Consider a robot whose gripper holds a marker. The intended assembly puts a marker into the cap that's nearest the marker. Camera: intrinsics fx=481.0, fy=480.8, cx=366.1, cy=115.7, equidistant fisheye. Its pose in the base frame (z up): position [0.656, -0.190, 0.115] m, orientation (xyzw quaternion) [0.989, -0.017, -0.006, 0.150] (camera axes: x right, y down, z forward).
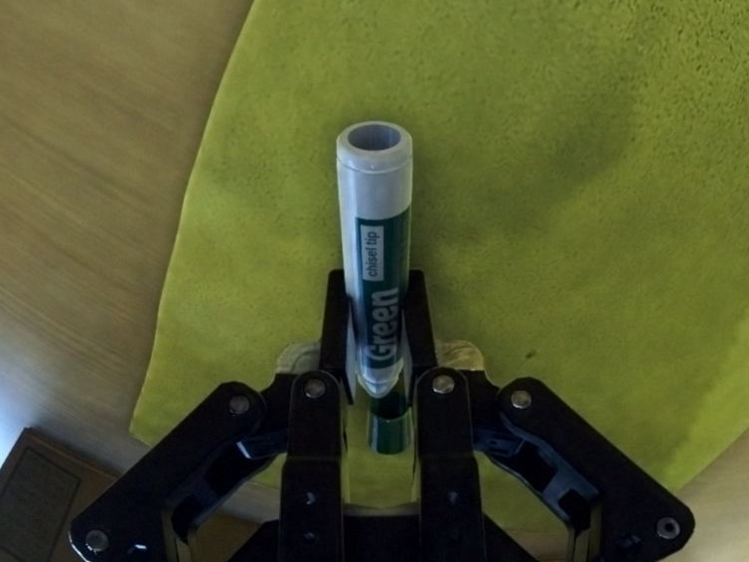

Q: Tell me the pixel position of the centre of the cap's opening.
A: (389, 405)
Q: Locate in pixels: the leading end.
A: (378, 389)
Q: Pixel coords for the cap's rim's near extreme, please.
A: (389, 419)
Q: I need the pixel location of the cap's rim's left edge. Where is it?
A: (370, 405)
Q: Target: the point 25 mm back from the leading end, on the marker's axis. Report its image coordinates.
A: (377, 351)
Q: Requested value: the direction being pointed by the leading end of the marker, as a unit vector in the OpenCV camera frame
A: [0.02, 0.89, 0.45]
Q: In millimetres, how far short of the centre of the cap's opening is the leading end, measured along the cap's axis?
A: 10.0 mm
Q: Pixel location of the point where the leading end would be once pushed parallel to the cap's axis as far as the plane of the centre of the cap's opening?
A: (378, 405)
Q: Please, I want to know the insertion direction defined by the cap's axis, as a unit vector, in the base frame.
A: [0.00, -1.00, 0.01]
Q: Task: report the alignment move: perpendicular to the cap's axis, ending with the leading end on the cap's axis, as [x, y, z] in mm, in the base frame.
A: [4.1, 0.0, 0.1]
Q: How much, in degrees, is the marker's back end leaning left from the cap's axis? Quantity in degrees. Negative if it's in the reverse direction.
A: -1
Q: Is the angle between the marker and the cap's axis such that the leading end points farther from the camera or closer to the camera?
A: farther
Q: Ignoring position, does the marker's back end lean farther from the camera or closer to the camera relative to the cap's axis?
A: closer
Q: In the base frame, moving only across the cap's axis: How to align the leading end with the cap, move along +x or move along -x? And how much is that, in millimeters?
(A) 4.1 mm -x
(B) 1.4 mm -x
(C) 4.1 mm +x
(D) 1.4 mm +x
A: C
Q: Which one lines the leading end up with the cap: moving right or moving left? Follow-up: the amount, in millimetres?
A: 4.1 mm right
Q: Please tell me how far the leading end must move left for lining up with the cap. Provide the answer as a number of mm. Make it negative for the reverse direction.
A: -4.1
